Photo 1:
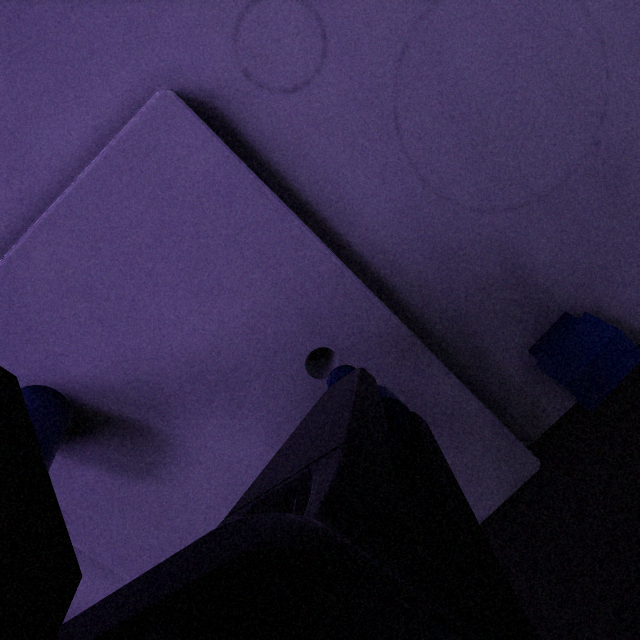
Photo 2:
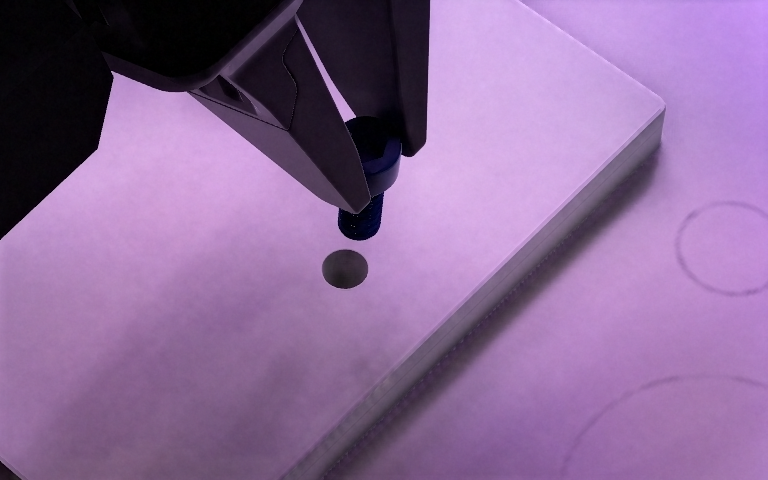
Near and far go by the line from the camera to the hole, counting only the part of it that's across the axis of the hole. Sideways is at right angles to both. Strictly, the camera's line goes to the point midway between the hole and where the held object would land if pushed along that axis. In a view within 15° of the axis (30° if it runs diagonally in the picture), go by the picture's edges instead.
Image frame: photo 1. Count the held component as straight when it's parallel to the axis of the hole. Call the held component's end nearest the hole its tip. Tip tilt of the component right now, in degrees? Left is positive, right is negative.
+5°
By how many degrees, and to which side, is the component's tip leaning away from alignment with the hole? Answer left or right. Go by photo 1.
5 degrees, left
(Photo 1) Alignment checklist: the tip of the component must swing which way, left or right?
right
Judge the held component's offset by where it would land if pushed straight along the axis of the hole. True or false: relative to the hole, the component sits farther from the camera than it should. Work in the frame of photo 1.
False
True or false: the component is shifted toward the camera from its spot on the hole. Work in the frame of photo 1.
True
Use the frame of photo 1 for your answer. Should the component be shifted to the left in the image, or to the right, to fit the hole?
It should be shifted to the left.
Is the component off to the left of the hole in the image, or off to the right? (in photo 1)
It's off to the right.
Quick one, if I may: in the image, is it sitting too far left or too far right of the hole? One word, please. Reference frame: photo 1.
right
